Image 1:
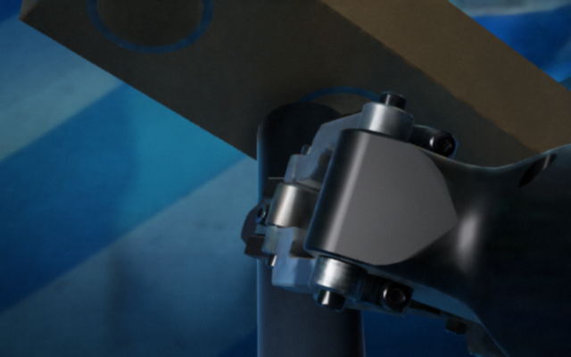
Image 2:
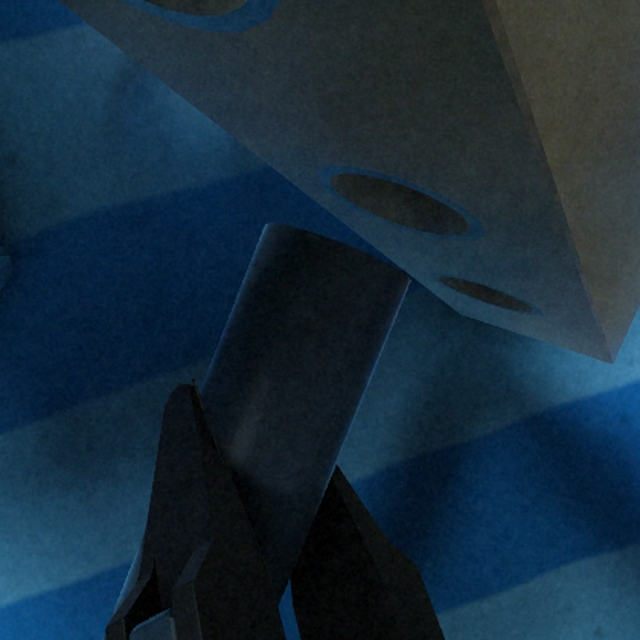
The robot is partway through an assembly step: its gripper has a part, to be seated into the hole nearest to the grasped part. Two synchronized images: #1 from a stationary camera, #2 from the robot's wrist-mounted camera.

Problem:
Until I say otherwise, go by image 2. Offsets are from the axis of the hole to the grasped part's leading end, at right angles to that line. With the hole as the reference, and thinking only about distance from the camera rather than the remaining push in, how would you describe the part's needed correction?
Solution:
Further from the camera
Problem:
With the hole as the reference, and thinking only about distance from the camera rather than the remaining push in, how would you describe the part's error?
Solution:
Closer to the camera than the target
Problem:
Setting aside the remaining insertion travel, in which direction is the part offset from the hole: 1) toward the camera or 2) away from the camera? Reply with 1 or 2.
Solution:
1
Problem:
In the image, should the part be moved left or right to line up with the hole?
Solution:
Right
